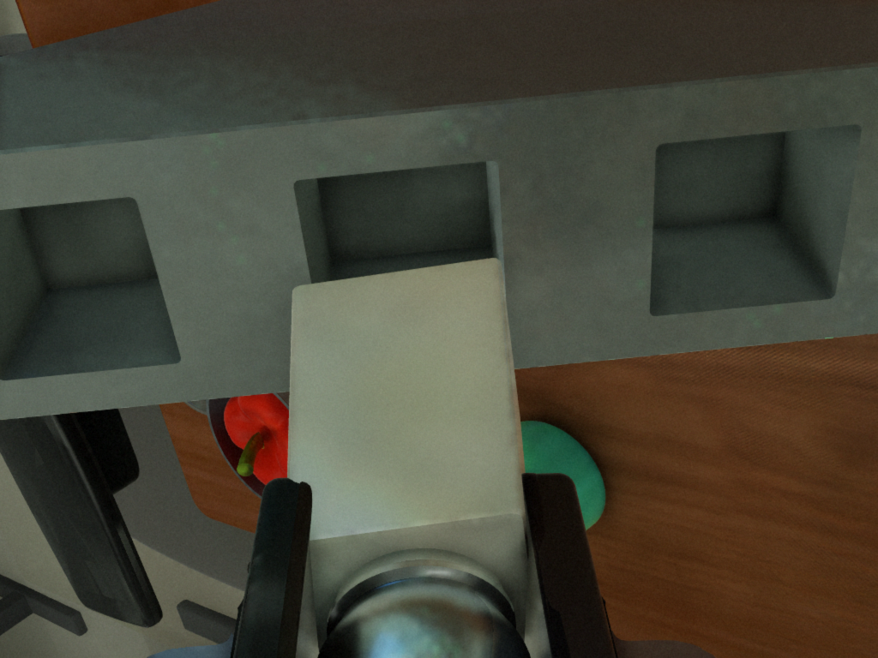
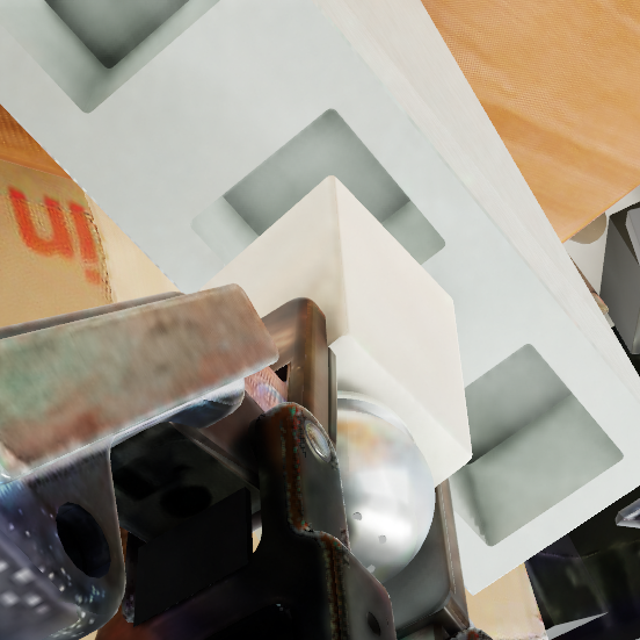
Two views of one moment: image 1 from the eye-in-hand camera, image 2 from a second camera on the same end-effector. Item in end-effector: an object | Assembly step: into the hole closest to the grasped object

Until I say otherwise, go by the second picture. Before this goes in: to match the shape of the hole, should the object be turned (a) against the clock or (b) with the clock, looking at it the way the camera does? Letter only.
b
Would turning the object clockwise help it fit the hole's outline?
Yes.
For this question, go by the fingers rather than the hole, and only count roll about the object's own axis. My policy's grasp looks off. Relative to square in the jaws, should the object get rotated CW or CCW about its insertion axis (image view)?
CW
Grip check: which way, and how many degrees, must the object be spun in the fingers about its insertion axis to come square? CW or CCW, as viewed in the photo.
CW 8°
